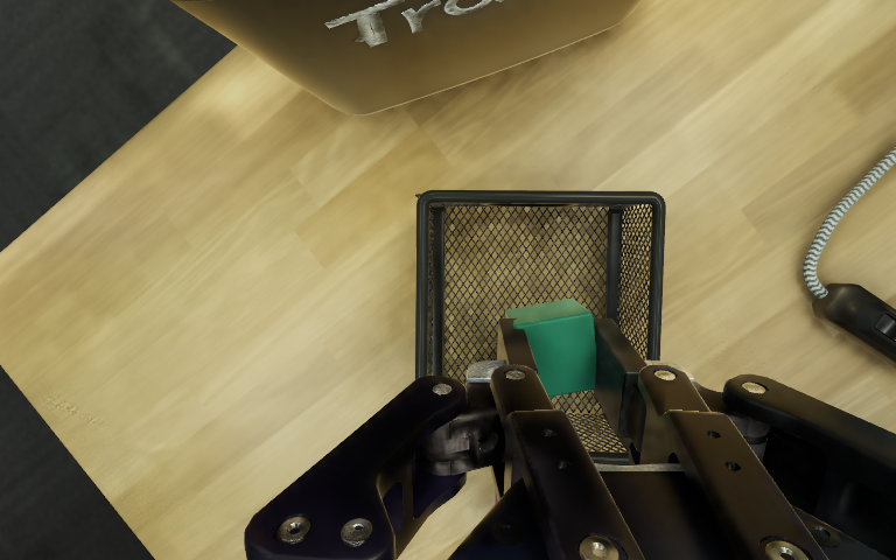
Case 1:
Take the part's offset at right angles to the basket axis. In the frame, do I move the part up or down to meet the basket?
down
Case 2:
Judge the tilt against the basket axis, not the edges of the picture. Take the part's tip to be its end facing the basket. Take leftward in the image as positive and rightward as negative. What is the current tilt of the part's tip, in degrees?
3°
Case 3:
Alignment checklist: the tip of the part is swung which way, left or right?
left
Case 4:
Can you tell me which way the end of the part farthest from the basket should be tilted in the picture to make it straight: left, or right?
Left
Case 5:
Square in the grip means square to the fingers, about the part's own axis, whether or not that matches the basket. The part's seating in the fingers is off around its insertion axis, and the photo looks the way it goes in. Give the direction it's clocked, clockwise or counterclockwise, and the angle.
counterclockwise, 9°
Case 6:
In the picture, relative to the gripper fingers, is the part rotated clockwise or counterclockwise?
It's rotated counterclockwise.
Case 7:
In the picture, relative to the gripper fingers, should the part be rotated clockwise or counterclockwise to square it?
It should be rotated clockwise.
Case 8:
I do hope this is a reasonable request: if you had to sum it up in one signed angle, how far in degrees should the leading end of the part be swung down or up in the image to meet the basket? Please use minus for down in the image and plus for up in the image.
-5°
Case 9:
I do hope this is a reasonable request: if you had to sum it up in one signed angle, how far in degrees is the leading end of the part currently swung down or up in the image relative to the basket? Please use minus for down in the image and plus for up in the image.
+5°
